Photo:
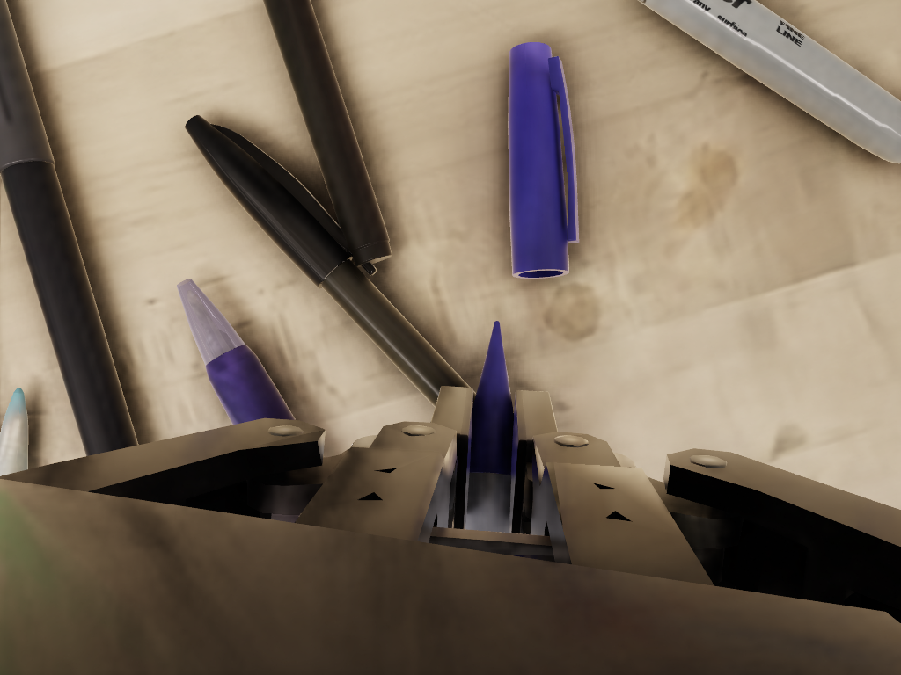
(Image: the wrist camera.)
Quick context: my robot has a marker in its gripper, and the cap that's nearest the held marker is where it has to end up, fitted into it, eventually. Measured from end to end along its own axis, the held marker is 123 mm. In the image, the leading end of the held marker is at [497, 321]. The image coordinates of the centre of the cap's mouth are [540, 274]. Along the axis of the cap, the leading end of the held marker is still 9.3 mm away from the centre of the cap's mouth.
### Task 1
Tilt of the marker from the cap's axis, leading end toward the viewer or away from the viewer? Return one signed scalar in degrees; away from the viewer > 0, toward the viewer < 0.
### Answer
11
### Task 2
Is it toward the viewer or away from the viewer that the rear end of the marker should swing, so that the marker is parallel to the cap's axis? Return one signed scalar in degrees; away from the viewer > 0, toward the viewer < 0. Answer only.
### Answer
11
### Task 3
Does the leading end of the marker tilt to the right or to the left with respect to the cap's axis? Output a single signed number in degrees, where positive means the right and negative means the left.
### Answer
5
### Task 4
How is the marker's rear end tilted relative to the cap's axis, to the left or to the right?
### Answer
left
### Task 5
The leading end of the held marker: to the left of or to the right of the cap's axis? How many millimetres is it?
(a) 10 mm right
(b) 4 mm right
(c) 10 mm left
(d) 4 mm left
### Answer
c
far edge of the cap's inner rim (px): [540, 277]
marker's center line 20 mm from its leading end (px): [492, 415]
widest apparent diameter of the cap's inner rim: 45 px
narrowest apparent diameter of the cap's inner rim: 7 px
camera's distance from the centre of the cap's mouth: 16.4 cm
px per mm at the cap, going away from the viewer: 0.8
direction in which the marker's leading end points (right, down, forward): [0.06, -0.96, 0.27]
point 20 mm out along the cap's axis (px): [545, 370]
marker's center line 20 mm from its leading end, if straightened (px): [501, 417]
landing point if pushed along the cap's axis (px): [495, 277]
